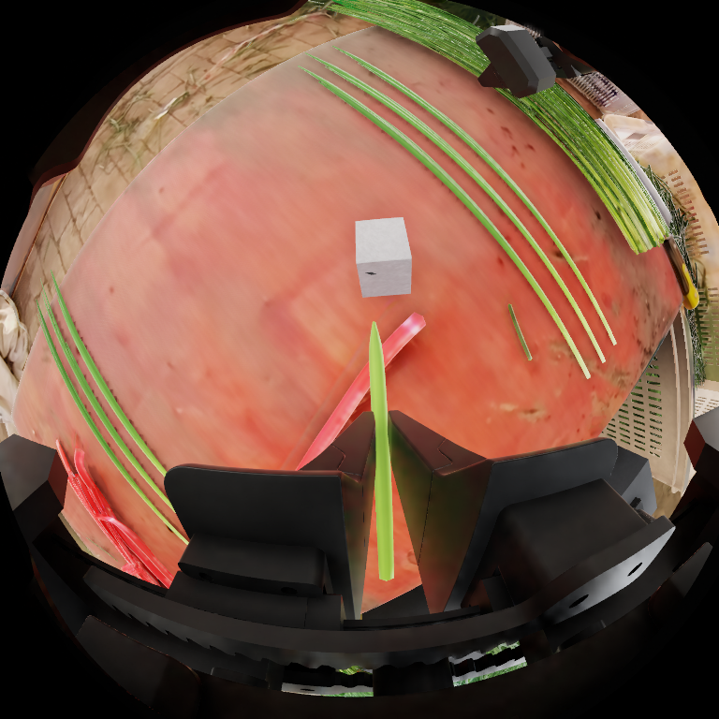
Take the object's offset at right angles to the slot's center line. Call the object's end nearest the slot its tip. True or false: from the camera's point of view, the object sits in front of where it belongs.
True
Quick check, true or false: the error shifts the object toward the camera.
True
